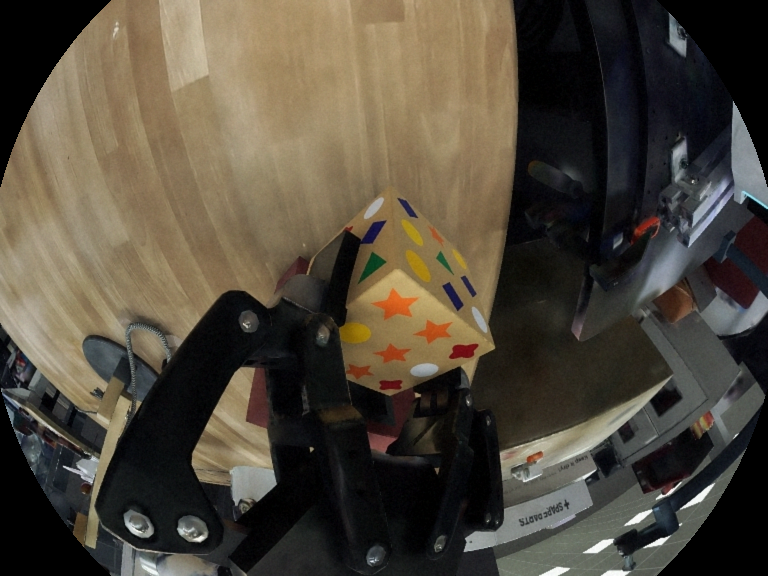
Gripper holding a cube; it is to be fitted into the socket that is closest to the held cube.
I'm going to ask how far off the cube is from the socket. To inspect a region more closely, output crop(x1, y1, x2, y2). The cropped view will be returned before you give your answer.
crop(120, 80, 510, 470)
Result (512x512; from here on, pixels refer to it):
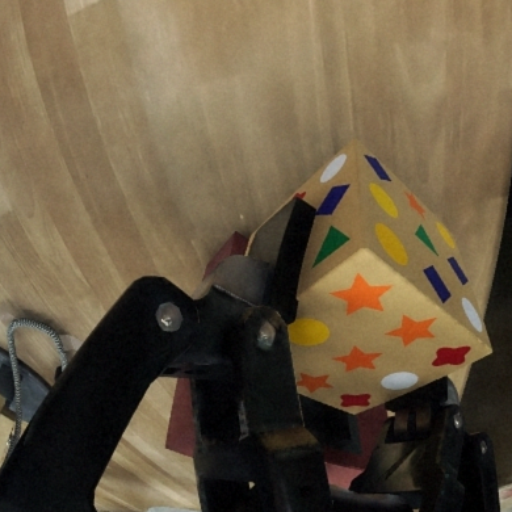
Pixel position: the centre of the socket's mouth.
(296, 365)
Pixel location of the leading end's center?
(298, 324)
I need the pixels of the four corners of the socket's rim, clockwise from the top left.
(245, 287), (337, 341), (351, 442), (232, 400)
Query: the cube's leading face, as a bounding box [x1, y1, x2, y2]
[216, 234, 354, 417]
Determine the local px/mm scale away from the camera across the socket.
1.4
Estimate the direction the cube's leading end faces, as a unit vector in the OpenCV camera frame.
[-0.71, 0.51, 0.48]
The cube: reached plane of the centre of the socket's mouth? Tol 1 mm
no
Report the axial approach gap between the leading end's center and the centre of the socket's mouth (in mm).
21.1 mm
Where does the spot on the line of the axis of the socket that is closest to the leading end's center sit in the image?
(330, 339)
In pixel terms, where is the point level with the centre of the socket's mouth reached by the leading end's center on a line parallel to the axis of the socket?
(265, 352)
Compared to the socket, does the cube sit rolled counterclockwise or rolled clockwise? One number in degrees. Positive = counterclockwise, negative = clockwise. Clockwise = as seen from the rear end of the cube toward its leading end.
-1
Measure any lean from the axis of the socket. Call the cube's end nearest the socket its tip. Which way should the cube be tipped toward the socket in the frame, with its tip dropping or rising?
dropping
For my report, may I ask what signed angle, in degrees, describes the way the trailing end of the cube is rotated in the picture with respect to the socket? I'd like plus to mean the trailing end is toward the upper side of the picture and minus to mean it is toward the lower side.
-5°
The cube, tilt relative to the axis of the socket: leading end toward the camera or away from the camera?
away
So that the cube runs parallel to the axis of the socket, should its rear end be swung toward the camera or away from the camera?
away
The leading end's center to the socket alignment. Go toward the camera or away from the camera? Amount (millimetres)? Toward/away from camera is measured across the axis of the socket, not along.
away, 10.9 mm
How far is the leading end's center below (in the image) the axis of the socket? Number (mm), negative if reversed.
-11.9
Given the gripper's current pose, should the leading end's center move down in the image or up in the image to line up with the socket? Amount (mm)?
down, 11.9 mm
